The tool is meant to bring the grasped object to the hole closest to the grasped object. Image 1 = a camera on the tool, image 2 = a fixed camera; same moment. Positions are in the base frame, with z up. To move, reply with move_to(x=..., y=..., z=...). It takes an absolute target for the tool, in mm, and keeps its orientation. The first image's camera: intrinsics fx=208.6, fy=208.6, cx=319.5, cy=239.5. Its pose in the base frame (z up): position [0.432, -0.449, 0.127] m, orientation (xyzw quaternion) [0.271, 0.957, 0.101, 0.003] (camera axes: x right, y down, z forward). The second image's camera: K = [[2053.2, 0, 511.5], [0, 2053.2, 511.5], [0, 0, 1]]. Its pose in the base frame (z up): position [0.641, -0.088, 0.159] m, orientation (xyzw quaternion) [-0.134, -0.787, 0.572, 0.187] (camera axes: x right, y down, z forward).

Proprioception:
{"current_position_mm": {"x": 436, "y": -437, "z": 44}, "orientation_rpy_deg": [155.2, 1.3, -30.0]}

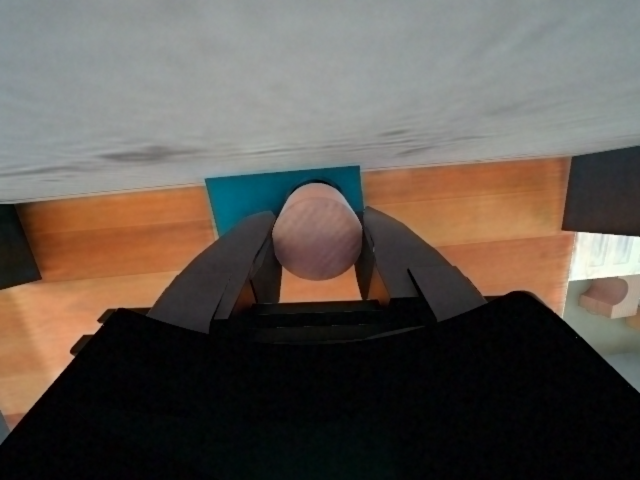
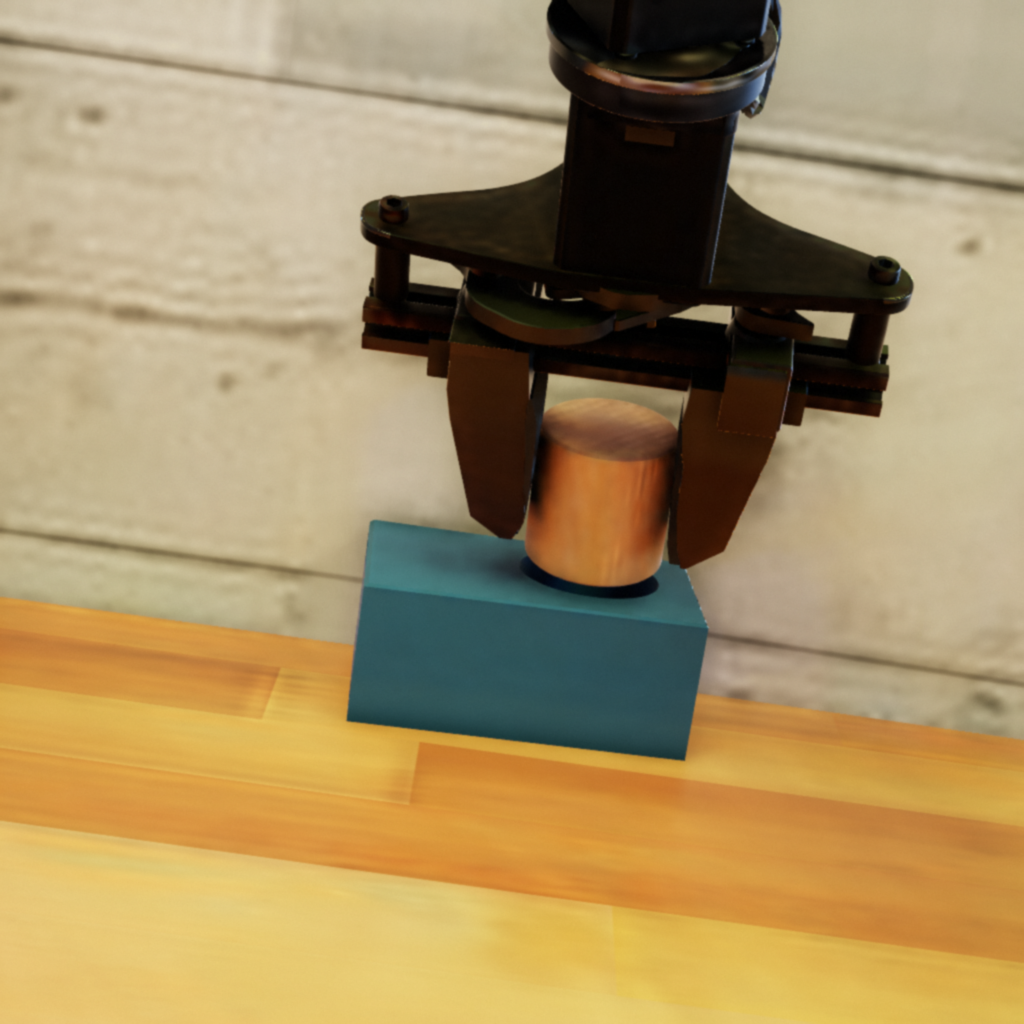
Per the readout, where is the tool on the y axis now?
-437
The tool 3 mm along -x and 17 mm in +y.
move_to(x=433, y=-420, z=44)
